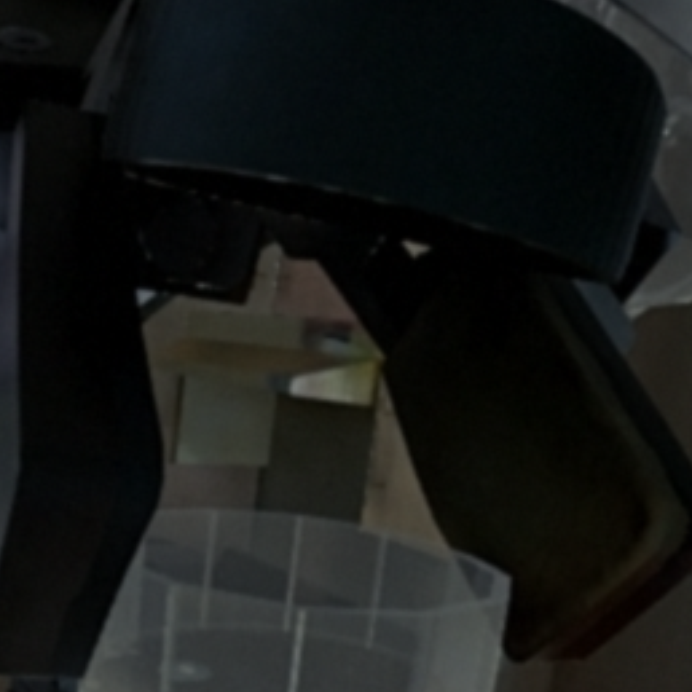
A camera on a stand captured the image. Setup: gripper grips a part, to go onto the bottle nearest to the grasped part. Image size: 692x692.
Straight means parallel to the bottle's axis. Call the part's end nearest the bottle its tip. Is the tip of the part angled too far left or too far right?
Too far left
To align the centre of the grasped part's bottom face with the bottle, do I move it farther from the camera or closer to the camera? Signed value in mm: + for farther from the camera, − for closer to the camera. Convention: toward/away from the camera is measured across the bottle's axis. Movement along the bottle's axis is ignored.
2.1
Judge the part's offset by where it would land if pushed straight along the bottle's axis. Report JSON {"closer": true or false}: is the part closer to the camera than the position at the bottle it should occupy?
{"closer": true}
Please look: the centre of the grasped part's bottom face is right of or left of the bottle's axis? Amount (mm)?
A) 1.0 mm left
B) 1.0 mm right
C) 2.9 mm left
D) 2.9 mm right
B
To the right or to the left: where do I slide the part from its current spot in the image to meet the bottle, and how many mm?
To the left, 1.0 mm
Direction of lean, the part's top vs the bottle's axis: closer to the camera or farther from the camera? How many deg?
6° closer
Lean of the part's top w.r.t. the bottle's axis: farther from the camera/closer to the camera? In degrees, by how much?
6° closer
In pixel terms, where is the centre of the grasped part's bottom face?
(359, 219)
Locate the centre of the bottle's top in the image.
(299, 550)
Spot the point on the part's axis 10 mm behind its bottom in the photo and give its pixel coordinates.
(390, 98)
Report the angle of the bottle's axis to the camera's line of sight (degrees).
78
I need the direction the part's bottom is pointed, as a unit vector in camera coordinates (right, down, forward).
[-0.23, 0.92, 0.32]
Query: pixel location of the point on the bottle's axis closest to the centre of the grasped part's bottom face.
(345, 221)
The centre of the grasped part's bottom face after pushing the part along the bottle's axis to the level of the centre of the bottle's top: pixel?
(311, 557)
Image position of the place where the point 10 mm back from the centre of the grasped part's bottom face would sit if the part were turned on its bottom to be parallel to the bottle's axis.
(377, 99)
